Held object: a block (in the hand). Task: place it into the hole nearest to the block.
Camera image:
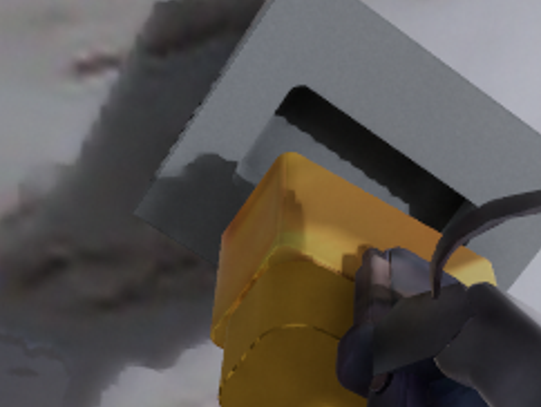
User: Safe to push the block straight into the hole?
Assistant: Not yet. Swing the block's rear end 17.7 deg toward the camera, pivoting on its leading end. Shift the block 2 mm right and 8 mm toward the camera. Then slide it straight in.
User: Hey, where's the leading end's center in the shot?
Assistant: (360, 254)
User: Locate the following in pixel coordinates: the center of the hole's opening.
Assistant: (360, 198)
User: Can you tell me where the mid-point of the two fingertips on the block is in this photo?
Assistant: (368, 335)
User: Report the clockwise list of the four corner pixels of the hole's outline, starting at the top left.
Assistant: (297, 79), (489, 214), (418, 307), (227, 181)
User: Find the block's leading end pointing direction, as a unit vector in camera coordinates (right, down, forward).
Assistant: [-0.07, -0.56, 0.83]
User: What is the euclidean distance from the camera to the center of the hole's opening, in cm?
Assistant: 23.5 cm
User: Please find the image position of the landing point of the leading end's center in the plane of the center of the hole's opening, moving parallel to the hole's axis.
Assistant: (357, 224)
